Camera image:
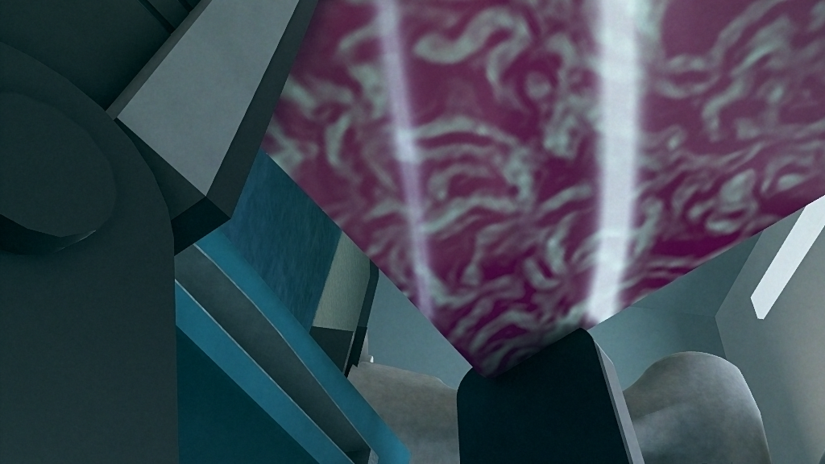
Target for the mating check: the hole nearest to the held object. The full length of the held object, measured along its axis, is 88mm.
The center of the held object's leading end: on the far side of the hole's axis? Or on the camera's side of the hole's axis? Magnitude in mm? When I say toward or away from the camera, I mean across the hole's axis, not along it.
7 mm to the far side

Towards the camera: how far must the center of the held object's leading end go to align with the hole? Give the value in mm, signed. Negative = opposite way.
7

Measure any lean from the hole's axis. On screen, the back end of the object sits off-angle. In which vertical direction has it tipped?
Up

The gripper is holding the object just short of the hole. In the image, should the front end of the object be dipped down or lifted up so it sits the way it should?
up

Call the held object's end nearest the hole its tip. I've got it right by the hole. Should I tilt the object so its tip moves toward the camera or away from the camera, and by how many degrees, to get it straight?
Tip away from the camera, 6.6°

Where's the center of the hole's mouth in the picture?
[250, 327]

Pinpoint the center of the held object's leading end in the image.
[371, 261]

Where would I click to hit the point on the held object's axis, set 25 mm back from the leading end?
[546, 146]

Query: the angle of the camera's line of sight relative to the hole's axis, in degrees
50.9

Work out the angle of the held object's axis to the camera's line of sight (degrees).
71.0

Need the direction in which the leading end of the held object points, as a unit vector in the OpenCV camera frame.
[-0.81, 0.53, 0.25]

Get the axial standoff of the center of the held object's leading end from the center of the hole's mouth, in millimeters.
14

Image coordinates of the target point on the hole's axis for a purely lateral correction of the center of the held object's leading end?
[351, 305]

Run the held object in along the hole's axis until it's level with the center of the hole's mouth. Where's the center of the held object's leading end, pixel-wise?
[277, 284]

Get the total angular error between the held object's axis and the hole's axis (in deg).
19.5
